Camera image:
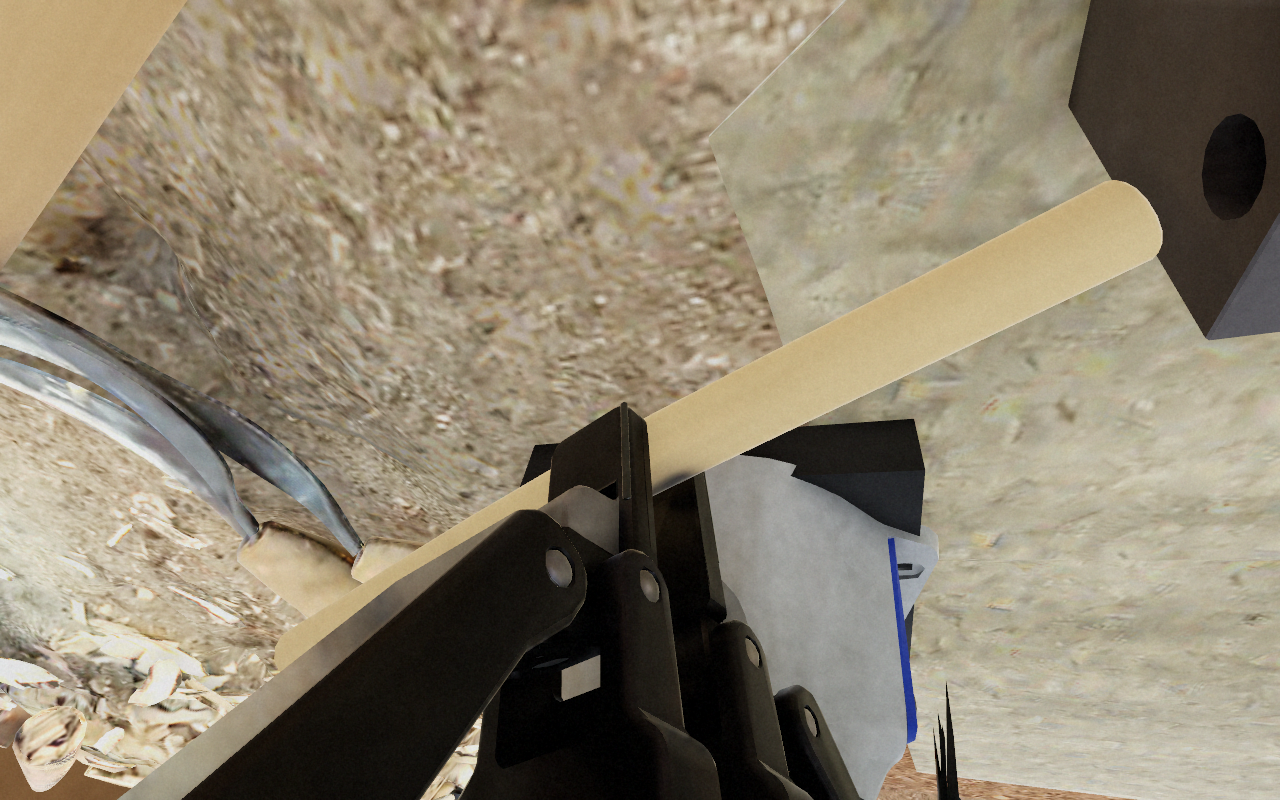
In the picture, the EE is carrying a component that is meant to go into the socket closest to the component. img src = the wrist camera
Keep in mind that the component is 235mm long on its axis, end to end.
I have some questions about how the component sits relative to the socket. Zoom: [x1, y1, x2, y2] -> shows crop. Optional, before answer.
[670, 0, 1280, 610]
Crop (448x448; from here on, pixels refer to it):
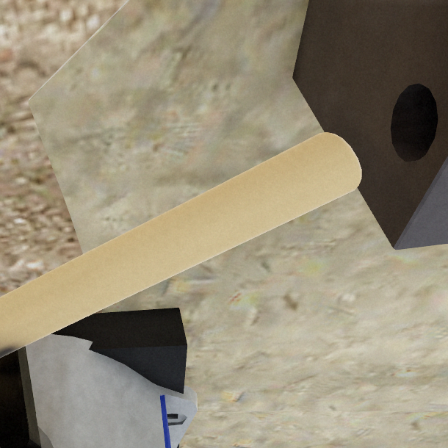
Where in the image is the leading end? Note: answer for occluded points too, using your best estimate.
x=344, y=157
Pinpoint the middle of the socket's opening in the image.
x=412, y=124
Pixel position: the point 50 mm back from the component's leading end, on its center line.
x=123, y=273
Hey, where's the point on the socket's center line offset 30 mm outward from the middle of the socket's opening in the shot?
x=246, y=157
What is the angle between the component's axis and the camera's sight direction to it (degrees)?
72.1°
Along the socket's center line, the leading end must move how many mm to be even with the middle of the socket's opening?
13.5 mm
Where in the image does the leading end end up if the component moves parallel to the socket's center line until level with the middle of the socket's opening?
x=427, y=142
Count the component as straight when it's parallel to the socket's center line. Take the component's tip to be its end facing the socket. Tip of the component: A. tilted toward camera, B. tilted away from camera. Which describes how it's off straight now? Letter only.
A
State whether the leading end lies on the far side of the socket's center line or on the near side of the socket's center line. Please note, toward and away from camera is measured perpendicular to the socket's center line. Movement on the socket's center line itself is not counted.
Near side
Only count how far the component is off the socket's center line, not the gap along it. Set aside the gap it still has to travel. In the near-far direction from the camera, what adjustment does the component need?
Move it farther from the camera.
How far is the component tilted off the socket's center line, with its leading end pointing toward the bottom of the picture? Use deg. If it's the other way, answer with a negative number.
-21.8
